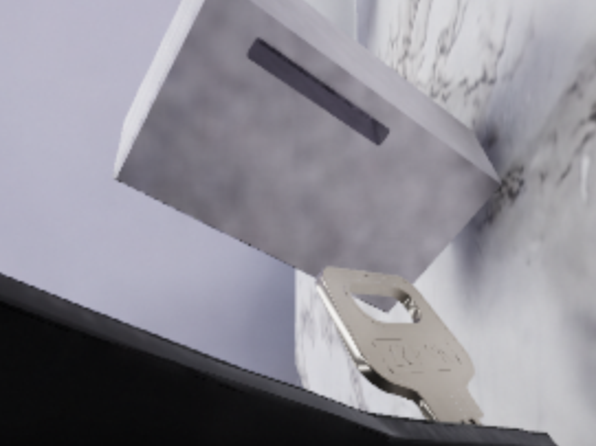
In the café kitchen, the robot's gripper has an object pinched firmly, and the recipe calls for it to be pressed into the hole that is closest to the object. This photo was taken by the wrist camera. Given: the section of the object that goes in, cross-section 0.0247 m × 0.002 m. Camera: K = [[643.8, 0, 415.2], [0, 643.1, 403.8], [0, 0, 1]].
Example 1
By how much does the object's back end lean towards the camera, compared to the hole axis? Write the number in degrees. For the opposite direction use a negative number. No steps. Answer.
-24
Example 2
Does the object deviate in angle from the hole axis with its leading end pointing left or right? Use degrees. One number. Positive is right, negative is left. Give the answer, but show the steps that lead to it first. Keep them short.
Leading end at [362, 274]
20 mm back along its center line: [435, 385]
If it were straight, that would be at [385, 370]
The difference has a component of 46.7 px right
At about 7.61 px/mm, that's 46.7 / 7.61 = 6.1 mm
Its back end leans asin(6.1 / 20) = 18° that way, so its leading end points left
=> -18
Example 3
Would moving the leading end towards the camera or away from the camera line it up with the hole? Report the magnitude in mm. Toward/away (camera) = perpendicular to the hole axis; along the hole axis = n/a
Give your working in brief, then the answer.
Leading end at [362, 274], hole at [323, 95]
Gap along the axis ≈ 33.4 mm
Pushed straight in, it lands at [335, 163]
Its miss has a component of 68.6 px away from the camera
Scale that way ≈ 5.74 px/mm
Offset = 68.6 / 5.74 = 12.0 mm
=> 12.0 mm towards
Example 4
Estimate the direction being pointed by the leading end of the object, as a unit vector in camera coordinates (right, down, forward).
[-0.52, -0.81, 0.26]
